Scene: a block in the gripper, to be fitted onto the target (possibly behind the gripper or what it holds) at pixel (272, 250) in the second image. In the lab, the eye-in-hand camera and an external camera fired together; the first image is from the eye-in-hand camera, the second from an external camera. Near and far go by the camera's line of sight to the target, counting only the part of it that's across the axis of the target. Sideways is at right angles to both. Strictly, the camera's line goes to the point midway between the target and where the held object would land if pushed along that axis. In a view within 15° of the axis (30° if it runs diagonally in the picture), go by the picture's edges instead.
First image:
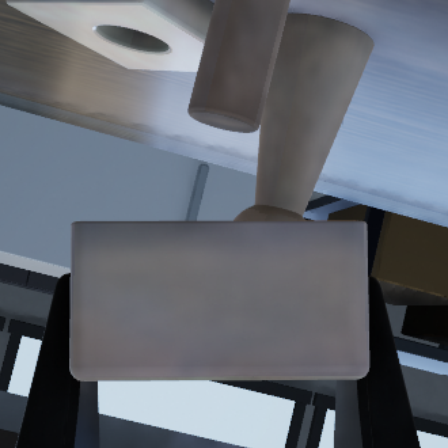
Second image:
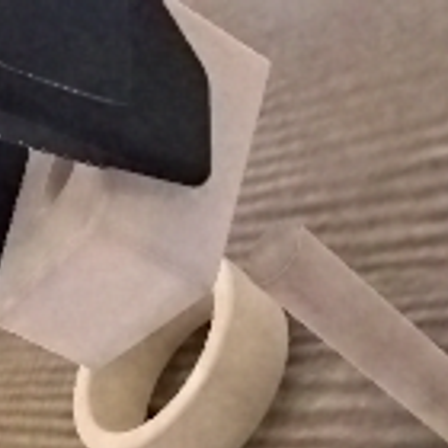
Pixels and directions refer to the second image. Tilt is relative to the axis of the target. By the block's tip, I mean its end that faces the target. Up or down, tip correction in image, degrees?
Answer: Down 9°
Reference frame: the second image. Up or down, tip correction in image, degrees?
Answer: Down 9°
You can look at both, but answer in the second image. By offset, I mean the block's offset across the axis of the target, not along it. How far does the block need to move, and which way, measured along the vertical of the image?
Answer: 5.1 mm toward the top
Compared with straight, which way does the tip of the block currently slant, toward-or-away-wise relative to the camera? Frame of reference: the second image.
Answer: Toward the camera
